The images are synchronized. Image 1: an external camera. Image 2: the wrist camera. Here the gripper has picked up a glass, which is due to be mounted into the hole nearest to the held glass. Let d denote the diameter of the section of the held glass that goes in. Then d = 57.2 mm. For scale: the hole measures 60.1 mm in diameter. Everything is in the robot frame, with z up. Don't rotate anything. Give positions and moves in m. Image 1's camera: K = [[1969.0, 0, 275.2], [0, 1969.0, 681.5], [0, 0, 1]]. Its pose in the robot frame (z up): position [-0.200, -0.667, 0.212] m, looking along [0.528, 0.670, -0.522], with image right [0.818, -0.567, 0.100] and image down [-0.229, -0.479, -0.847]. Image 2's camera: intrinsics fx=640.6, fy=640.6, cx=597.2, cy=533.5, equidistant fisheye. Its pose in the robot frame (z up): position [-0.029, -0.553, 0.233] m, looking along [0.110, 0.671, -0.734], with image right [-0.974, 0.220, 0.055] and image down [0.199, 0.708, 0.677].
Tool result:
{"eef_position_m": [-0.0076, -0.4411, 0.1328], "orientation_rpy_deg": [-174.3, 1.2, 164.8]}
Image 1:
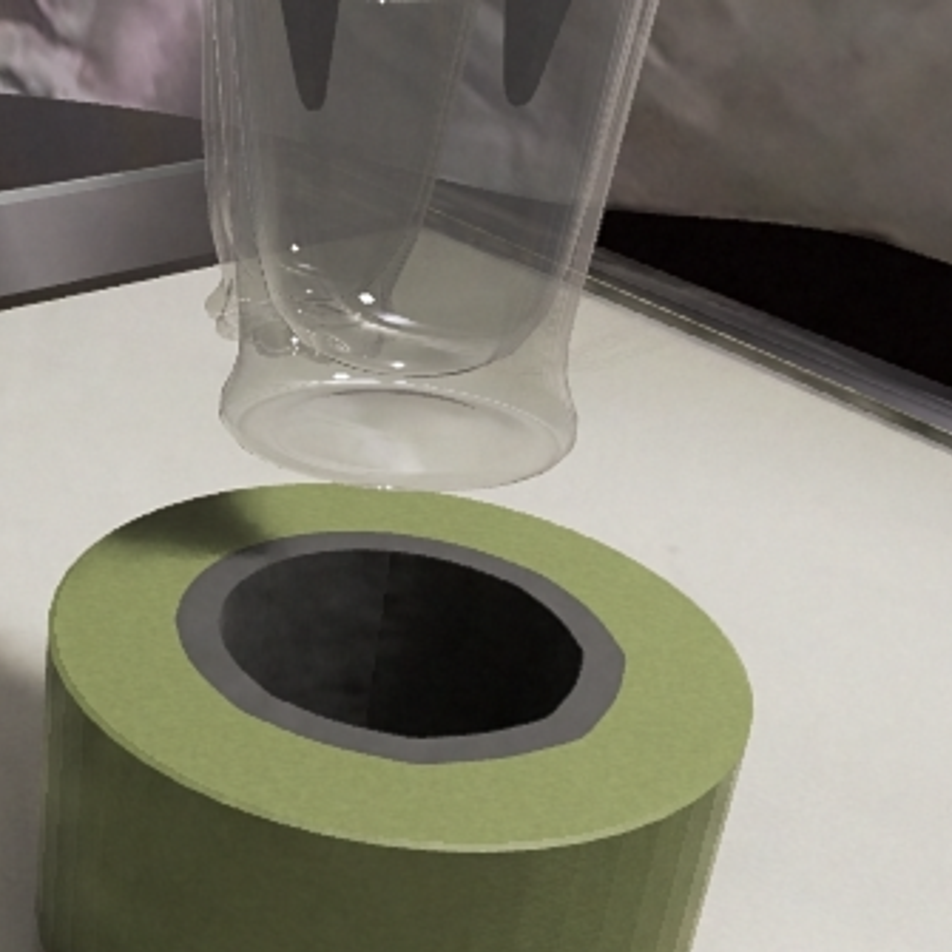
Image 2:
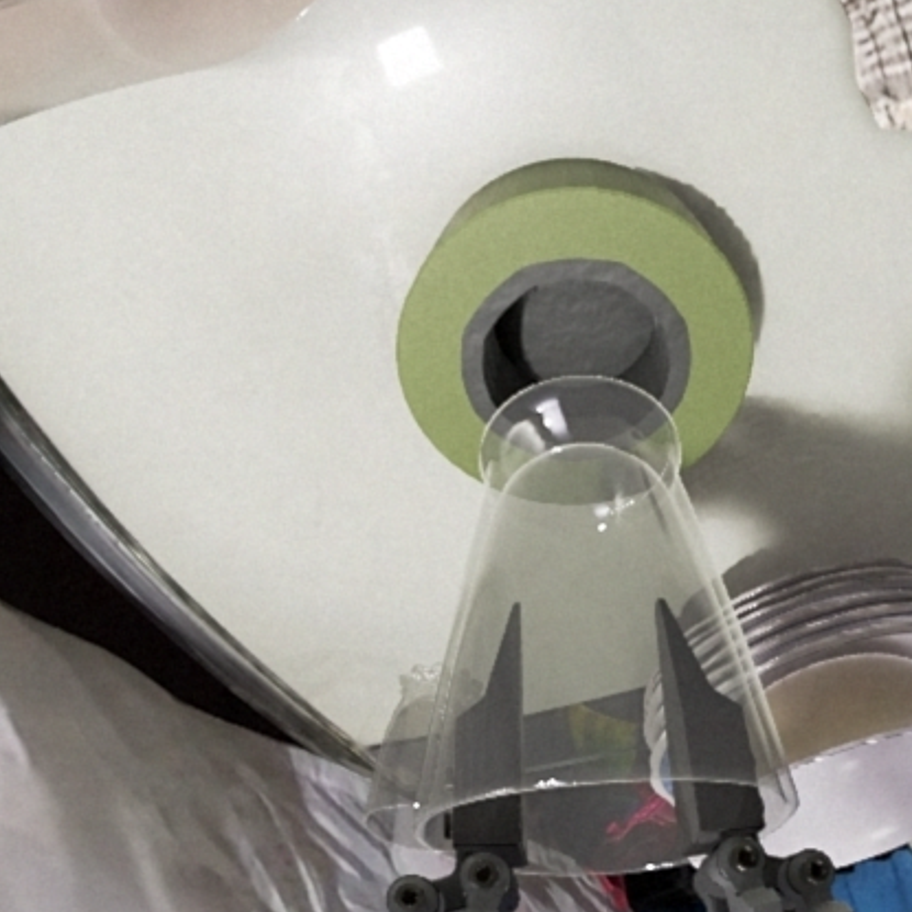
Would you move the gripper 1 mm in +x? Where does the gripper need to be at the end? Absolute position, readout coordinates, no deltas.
[-0.0066, -0.4411, 0.1328]
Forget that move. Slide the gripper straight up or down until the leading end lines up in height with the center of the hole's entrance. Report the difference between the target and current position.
[0.0000, 0.0000, -0.0309]
